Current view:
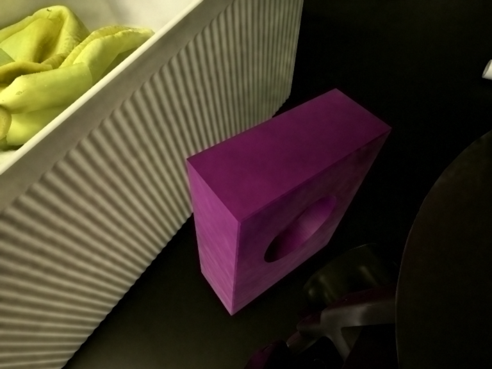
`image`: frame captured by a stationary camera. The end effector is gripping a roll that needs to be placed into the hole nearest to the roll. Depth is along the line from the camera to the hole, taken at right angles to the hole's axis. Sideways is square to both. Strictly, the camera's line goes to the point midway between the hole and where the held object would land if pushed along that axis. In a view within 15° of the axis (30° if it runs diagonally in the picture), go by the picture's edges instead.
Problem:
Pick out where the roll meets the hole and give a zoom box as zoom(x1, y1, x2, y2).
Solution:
zoom(230, 140, 440, 350)
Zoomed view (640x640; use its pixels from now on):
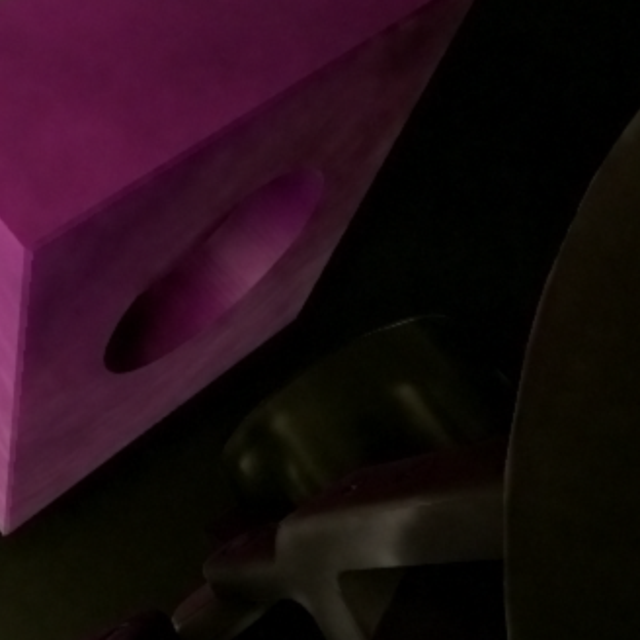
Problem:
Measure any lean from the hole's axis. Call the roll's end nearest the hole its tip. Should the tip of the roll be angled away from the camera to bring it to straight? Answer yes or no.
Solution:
no
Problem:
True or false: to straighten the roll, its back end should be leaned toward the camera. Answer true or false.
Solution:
false
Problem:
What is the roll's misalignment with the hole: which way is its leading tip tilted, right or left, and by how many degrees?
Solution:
Right, 8.3 degrees
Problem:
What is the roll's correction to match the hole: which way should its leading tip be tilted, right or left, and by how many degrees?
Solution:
Left, 8.3 degrees
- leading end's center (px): (338, 402)
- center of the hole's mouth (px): (216, 274)
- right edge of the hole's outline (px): (323, 175)
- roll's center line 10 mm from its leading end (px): (375, 454)
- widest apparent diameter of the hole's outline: 290 px
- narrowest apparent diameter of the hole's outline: 76 px
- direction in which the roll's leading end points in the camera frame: [-0.40, -0.67, 0.63]
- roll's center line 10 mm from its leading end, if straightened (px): (383, 450)
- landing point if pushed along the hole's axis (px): (218, 274)
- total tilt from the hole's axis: 14.7 degrees
